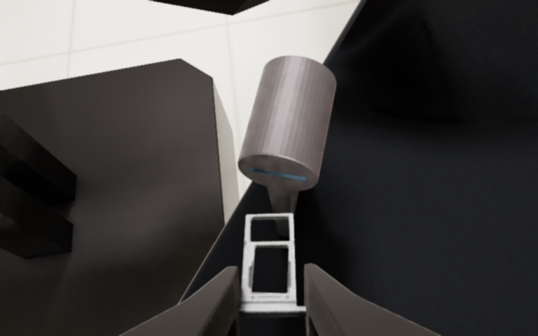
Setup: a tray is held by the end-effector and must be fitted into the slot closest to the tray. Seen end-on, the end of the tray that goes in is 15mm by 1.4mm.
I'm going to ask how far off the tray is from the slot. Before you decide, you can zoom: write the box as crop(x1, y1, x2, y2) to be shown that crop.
crop(160, 100, 380, 320)
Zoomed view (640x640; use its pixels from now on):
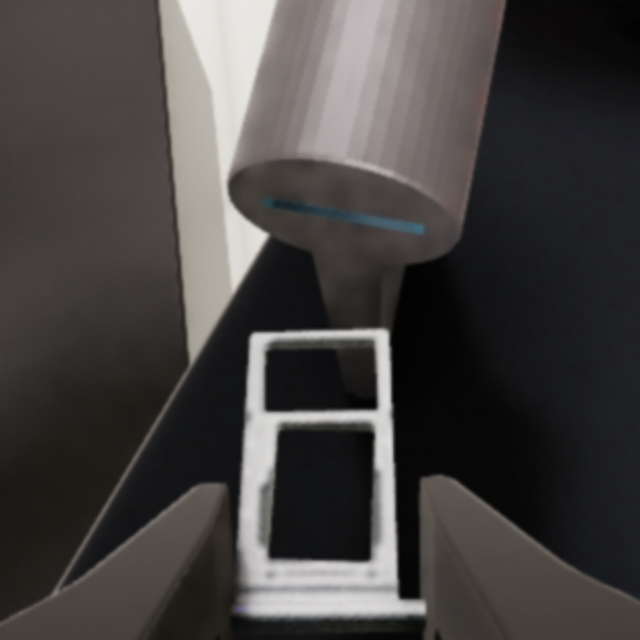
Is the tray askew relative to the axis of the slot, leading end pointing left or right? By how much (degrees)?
10.6° left
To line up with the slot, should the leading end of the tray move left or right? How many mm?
1 mm left
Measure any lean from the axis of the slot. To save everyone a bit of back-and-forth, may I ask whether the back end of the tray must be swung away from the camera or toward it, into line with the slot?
Away
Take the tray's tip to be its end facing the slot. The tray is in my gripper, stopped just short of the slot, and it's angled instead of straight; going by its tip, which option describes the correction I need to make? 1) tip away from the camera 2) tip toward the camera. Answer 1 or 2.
2
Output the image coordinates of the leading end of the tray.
(319, 332)
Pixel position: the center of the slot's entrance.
(341, 215)
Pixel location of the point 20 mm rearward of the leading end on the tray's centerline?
(319, 501)
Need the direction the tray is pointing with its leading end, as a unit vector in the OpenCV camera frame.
[0.00, -0.75, 0.66]
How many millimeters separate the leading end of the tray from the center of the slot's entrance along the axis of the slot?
14 mm
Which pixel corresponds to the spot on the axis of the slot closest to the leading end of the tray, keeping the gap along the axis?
(314, 332)
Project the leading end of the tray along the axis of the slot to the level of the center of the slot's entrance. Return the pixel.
(346, 214)
